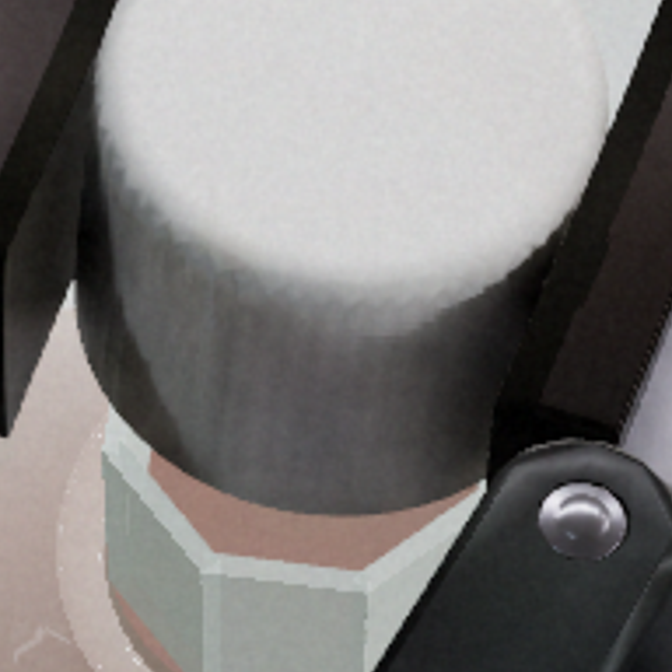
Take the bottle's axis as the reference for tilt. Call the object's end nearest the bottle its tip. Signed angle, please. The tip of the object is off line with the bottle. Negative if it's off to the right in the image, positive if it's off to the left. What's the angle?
3°
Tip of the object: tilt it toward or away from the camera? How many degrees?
Away, 9°
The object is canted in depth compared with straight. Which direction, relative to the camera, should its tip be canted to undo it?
Away from the camera
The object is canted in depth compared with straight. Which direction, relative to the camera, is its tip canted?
Toward the camera
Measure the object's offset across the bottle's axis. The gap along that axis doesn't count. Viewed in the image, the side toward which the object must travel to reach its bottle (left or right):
Left
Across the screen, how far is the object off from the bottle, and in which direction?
0.9 mm to the right
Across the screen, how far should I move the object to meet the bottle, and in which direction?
0.9 mm to the left
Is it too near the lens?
No
